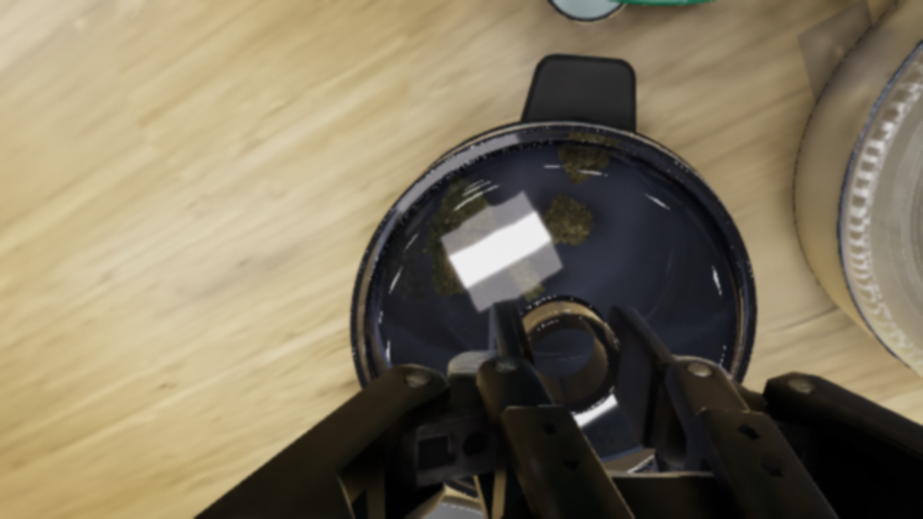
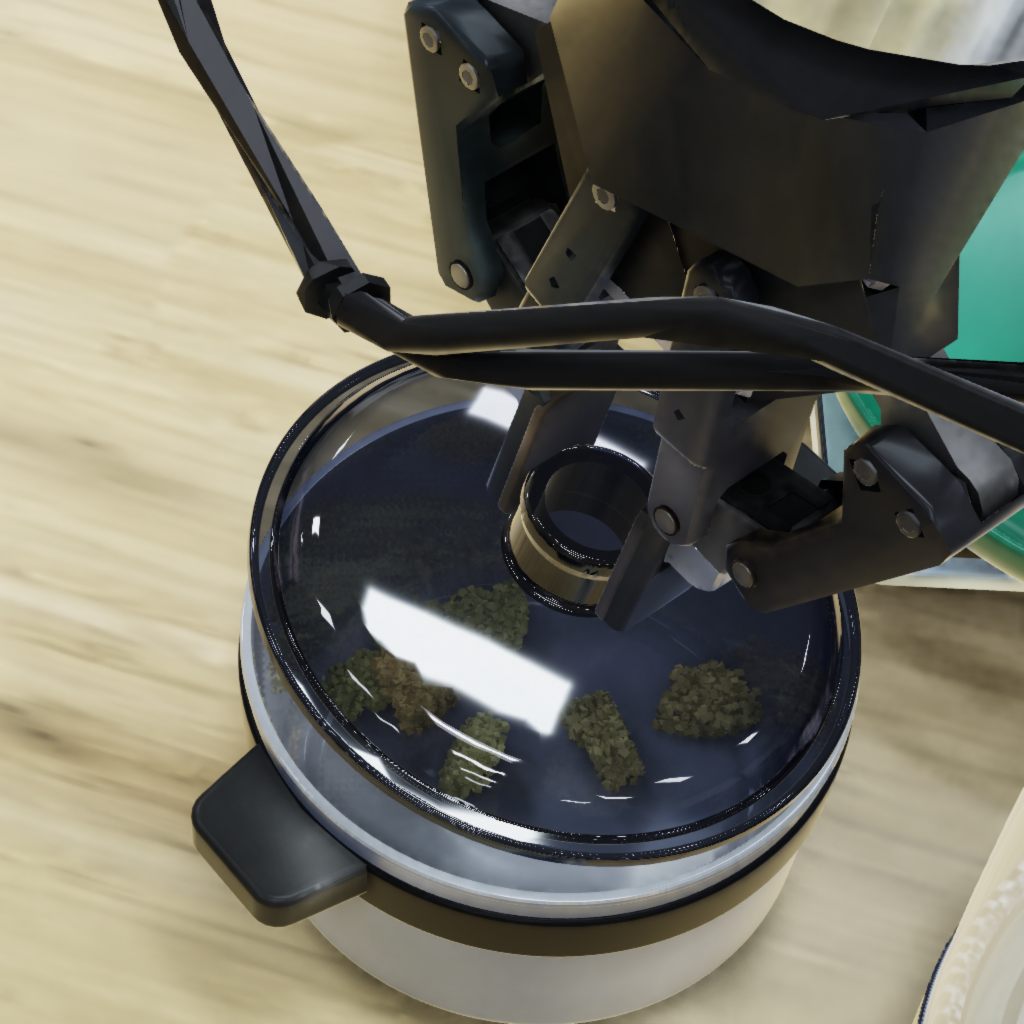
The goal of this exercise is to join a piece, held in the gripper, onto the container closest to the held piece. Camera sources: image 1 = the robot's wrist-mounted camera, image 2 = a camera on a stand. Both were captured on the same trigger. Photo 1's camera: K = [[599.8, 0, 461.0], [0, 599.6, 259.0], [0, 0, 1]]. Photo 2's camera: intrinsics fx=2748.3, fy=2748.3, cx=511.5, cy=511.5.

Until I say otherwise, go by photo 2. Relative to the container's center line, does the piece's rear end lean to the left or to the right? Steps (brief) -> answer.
Leading end at [559, 588]
20 mm back along its center line: [586, 529]
If it were straight, that would be at [568, 526]
The difference has a component of 18.9 px to the right
At about 5.25 px/mm, that's 18.9 / 5.25 = 3.6 mm
Its rear end leans asin(3.6 / 20) = 10° that way, so its leading end points to the left
Answer: Right
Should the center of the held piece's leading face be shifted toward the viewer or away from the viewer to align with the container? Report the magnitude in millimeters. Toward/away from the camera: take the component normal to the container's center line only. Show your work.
Photo 2: leading end at [559, 588], container at [552, 630]
Photo 1: leading end at [552, 330], container at [552, 313]
Let g be the gap along the axis, d the offset away from photo 2's camera, and s the offset to the right in photo 2
s ≈ 0.2 mm
In photo 2 it looks 8.4 mm out along the axis: 0.58 g + 0.81 d = 8.4
In photo 1 it looks 5.0 mm out along the axis: 0.43 g - 0.75 d - 0.5 s = 5.0
Solving: g = 13.3 mm, d = 0.8 mm
Answer: 0.8 mm toward
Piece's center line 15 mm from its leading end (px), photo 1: [560, 348]
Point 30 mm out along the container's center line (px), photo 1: [554, 359]
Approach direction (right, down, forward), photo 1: [0.12, -0.35, 0.93]
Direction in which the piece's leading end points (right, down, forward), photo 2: [-0.25, 0.59, 0.77]
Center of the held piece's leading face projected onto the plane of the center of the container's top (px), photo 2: [553, 627]
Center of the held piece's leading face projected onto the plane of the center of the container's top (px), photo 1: [551, 311]
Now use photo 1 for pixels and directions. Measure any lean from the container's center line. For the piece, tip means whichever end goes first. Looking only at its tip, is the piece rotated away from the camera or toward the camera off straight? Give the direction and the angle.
Away from the camera, 7°
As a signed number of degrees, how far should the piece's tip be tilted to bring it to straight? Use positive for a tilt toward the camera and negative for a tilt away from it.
+7°
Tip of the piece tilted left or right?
Left
